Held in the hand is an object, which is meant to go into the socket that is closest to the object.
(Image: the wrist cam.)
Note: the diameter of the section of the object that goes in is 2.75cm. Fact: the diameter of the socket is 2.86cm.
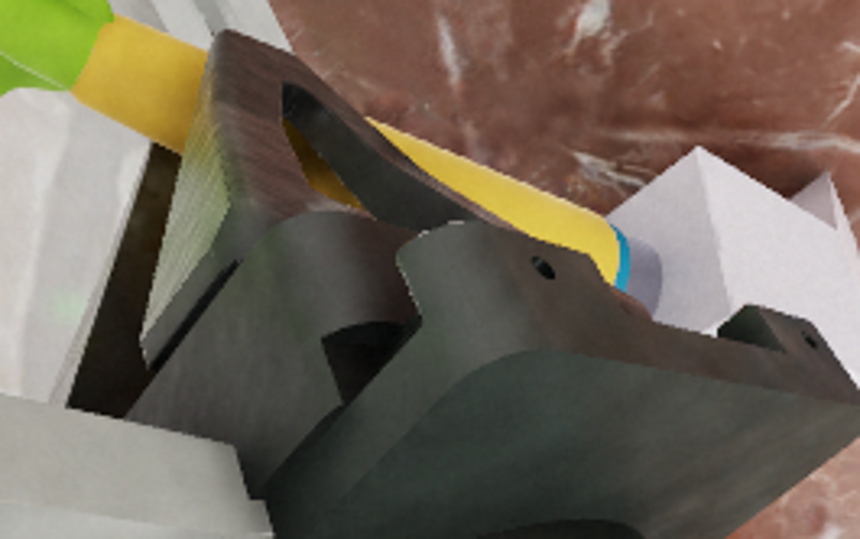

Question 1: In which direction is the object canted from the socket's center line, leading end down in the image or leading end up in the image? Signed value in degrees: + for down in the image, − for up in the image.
0
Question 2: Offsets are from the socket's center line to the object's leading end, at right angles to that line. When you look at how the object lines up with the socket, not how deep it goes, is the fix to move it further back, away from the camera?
Yes
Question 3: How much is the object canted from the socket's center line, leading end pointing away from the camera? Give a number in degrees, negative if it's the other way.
1
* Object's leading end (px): (588, 284)
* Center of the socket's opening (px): (614, 297)
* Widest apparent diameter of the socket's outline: 131 px
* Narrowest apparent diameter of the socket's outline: 81 px
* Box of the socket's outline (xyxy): [570, 237, 662, 360]
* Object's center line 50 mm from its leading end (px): (388, 191)
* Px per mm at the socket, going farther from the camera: 2.8
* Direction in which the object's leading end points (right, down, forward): [0.75, 0.32, 0.57]
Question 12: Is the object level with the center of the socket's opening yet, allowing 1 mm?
No
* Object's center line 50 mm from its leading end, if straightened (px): (386, 193)
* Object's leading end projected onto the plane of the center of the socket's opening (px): (625, 300)
